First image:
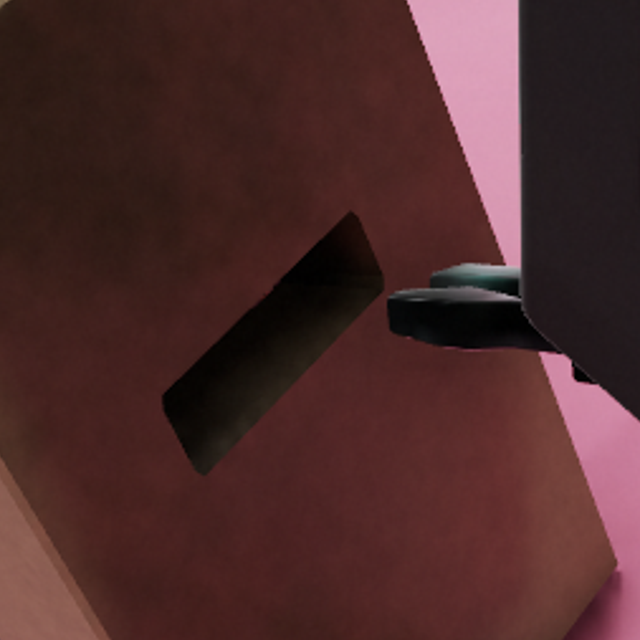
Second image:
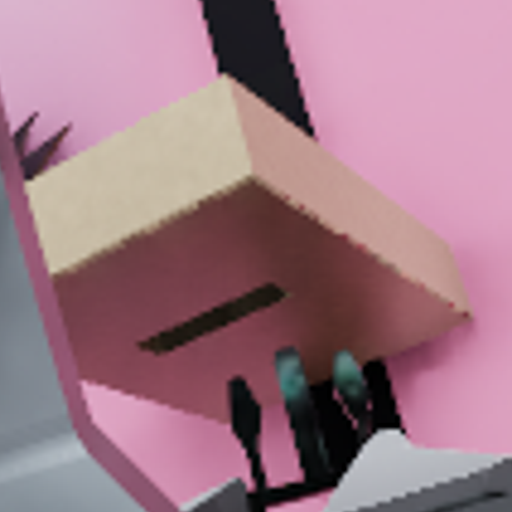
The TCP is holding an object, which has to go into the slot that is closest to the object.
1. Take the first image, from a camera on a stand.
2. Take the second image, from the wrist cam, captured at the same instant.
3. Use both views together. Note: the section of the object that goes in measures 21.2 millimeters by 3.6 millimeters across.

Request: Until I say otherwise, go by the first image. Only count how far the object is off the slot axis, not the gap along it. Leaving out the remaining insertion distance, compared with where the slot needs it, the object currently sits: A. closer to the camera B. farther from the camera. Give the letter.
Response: B
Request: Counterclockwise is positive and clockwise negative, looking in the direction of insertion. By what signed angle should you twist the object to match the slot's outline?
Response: +24°
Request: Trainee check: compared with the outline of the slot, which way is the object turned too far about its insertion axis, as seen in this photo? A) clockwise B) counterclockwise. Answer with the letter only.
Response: A
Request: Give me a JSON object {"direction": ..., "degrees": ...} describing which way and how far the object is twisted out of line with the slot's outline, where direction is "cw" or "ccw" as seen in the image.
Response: {"direction": "cw", "degrees": 24}
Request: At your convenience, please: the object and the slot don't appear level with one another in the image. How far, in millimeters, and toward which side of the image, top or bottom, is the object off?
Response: Toward the top, 5.0 mm
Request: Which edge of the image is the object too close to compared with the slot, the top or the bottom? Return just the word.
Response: top
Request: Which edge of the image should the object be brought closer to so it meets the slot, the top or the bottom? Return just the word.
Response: bottom
